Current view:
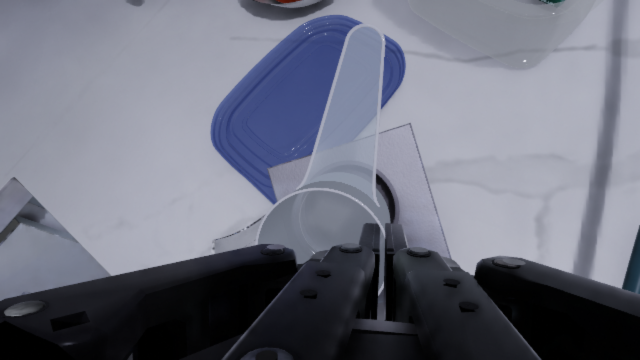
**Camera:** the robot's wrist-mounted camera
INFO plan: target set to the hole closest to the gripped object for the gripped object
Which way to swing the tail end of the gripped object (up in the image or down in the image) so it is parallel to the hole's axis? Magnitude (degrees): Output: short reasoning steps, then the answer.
Leading end at (340, 220)
30 mm back along its center line: (329, 240)
If it were straight, that would be at (328, 232)
The difference has a component of 7.6 px down in the image
At about 2.57 px/mm, that's 7.6 / 2.57 = 3.0 mm
Its tail end leans asin(3.0 / 30) = 6° that way, so its leading end points up in the image
=> 6° up
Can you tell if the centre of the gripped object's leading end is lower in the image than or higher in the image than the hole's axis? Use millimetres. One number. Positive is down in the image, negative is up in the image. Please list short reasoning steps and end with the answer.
Leading end at (340, 220), hole at (348, 210)
Gap along the axis ≈ 22.0 mm
Pushed straight in, it lands at (346, 213)
Its miss has a component of 3.1 px down in the image
Scale that way ≈ 1.94 px/mm
Offset = 3.1 / 1.94 = 1.6 mm
=> 1.6
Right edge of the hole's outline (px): (395, 211)
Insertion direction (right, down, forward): [0.20, -0.06, 0.98]
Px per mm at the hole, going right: 1.9
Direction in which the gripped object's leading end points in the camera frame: [0.19, -0.16, 0.97]
